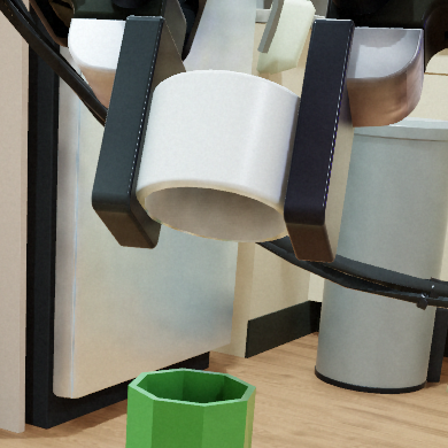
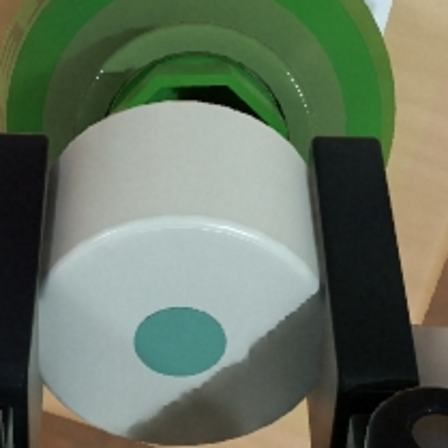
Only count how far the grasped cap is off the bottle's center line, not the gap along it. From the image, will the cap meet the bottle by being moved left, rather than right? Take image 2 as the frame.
No

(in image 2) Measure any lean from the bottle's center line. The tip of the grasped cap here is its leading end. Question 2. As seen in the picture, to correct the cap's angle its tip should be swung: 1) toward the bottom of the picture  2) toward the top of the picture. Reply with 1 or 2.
1
